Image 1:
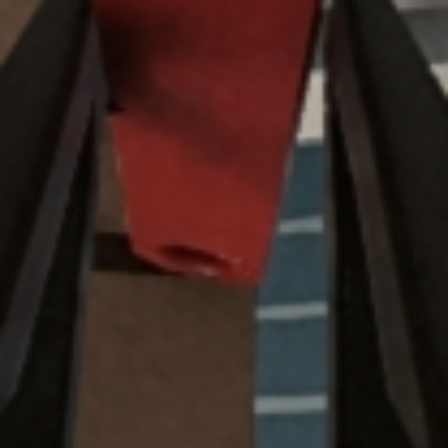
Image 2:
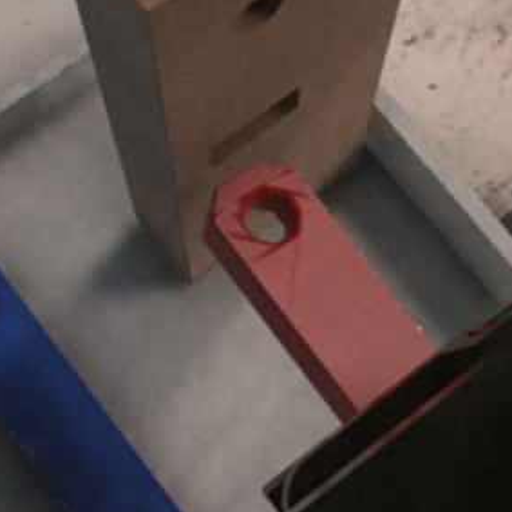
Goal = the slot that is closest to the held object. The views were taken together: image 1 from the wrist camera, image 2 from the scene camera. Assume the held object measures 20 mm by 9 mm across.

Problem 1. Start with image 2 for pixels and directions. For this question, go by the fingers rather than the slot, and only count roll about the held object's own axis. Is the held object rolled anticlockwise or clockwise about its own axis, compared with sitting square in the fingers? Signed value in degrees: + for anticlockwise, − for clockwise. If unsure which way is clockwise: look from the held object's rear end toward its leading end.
-15
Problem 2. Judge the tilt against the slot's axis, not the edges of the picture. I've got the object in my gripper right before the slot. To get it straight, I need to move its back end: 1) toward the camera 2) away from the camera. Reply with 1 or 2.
1
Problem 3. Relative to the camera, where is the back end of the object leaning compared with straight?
Away from the camera
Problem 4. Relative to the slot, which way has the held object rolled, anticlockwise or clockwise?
clockwise
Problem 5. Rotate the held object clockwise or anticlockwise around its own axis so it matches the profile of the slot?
anticlockwise
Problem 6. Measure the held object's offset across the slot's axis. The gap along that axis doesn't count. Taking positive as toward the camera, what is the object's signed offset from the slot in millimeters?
+5.0 mm
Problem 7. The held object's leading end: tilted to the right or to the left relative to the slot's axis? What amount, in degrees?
1° right
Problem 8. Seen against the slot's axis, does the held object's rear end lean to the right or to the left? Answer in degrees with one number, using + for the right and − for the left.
-1
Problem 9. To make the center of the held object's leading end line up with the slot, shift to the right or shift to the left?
right
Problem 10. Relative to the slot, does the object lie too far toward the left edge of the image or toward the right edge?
It lies too far toward the left edge.
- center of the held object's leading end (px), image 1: (204, 252)
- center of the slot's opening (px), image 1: (138, 245)
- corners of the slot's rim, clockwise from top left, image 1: (74, 212), (206, 219), (204, 277), (68, 269)
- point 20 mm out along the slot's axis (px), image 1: (129, 211)
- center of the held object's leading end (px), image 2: (232, 183)
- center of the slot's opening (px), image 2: (255, 128)
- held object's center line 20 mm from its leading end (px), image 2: (297, 267)
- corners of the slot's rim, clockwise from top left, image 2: (209, 150), (300, 85), (298, 107), (210, 169)
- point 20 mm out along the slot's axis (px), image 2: (320, 206)
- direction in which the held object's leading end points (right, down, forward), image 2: [-0.61, -0.78, 0.16]
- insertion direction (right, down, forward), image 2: [-0.63, -0.76, 0.19]
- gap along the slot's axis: 7.1 mm
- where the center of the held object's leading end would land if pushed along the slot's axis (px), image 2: (209, 155)
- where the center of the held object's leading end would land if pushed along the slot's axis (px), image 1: (204, 262)
